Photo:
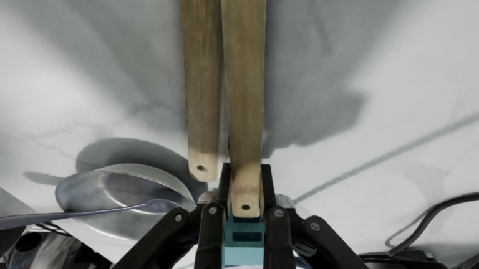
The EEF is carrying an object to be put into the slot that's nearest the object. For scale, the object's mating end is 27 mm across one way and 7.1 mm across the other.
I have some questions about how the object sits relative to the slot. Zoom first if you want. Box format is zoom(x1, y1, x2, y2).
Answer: zoom(190, 140, 290, 240)
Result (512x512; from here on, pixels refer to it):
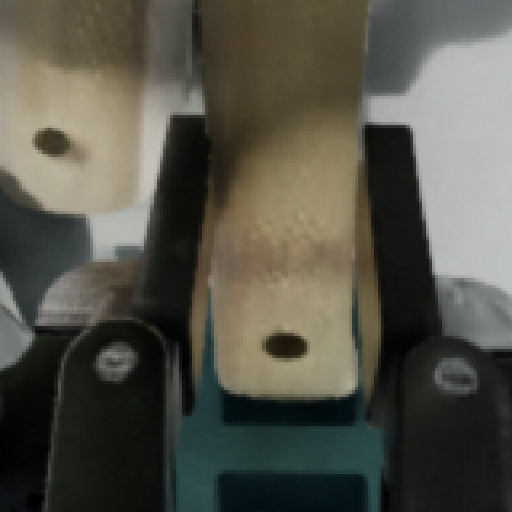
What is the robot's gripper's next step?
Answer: Swing the object's tail end 2° toward the viewer, pivoting on its leading end. Shift the object 1.7 mm toward the viewer. Then push it straight in.
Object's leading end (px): x=288, y=387
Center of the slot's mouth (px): x=289, y=404
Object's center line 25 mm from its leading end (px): x=288, y=309
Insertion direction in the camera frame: [0.02, 0.80, 0.60]
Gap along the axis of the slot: 3.0 mm
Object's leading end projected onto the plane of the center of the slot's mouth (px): x=288, y=395
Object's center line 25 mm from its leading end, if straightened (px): x=288, y=314
